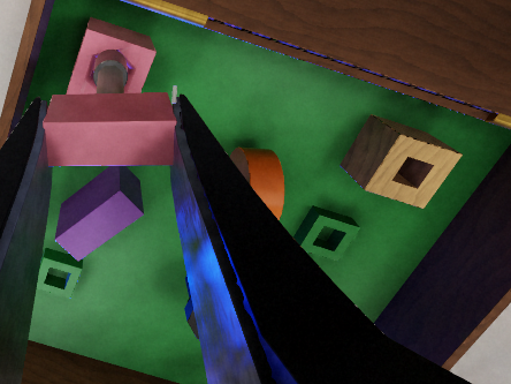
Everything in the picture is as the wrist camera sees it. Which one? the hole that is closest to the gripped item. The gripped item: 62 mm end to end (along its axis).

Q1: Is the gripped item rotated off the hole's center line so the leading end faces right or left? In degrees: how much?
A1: 0°
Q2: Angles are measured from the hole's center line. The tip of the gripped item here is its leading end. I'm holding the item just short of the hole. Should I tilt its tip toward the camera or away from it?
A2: Away from the camera.
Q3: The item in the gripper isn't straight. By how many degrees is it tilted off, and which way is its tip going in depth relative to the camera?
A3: 2°, tip toward the camera
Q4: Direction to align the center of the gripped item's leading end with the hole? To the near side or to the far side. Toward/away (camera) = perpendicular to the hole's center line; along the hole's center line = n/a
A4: Far side
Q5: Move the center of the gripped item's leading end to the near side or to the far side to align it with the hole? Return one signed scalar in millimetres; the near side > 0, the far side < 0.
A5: -3.8
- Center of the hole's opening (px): (110, 73)
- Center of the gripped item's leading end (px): (110, 64)
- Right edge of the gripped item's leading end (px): (126, 64)
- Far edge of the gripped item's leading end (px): (110, 79)
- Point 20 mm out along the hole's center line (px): (110, 91)
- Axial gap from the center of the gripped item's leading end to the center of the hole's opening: 1.0 mm
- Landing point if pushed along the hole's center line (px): (110, 63)
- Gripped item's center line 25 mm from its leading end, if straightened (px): (110, 86)
